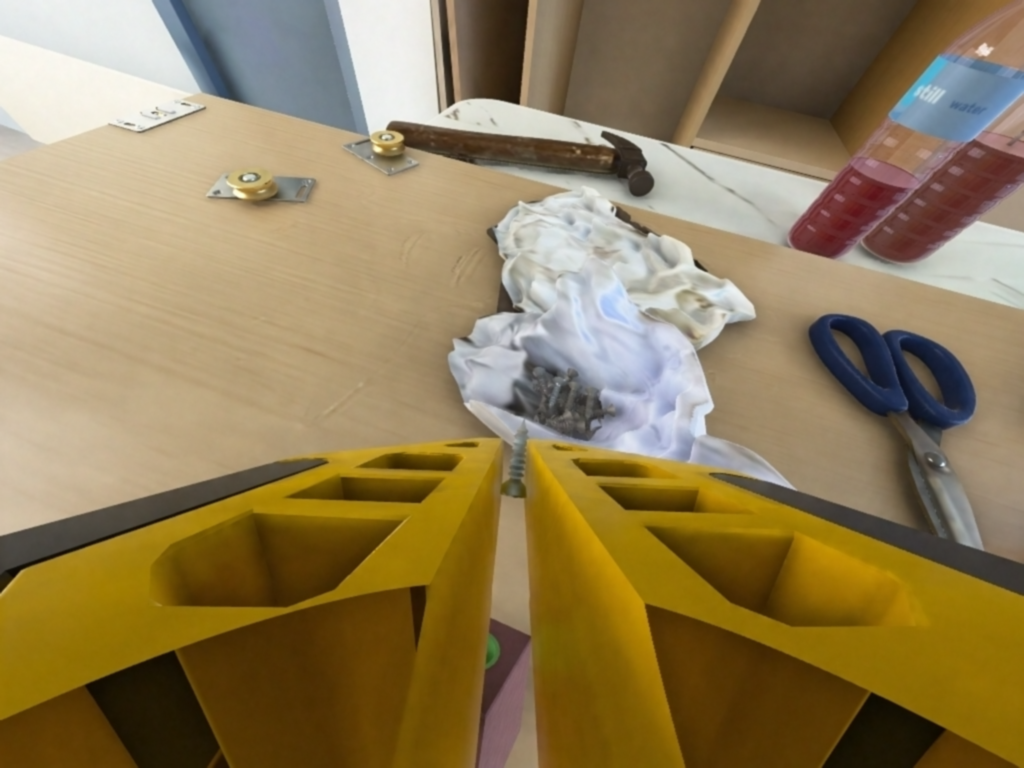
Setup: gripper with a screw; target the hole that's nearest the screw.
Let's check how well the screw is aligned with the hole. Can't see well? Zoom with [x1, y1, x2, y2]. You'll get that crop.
[300, 320, 740, 760]
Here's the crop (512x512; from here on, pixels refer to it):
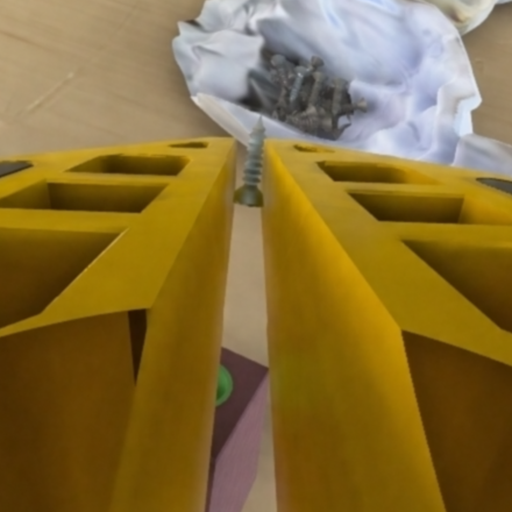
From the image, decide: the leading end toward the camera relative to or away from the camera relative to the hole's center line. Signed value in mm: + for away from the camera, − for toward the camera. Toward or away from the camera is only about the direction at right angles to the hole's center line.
-2.6
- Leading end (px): (247, 204)
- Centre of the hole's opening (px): (197, 380)
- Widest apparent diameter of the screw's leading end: 39 px
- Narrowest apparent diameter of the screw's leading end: 10 px
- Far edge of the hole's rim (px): (201, 360)
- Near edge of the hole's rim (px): (193, 404)
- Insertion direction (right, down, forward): [-0.15, 0.99, -0.08]
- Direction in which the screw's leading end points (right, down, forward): [-0.15, 0.99, -0.08]
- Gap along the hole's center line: 32.9 mm
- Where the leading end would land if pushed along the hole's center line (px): (220, 395)
